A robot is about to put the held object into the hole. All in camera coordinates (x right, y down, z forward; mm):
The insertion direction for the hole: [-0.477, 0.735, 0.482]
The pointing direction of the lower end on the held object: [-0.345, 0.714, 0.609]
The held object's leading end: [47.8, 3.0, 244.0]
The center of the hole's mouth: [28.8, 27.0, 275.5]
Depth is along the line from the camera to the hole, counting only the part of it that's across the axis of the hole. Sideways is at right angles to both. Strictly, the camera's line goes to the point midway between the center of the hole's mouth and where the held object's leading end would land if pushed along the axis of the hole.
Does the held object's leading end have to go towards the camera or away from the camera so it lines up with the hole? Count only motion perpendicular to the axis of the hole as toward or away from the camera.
away
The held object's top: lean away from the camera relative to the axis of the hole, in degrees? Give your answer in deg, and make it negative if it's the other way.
-10
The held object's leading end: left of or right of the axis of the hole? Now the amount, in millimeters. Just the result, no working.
5.0 mm right
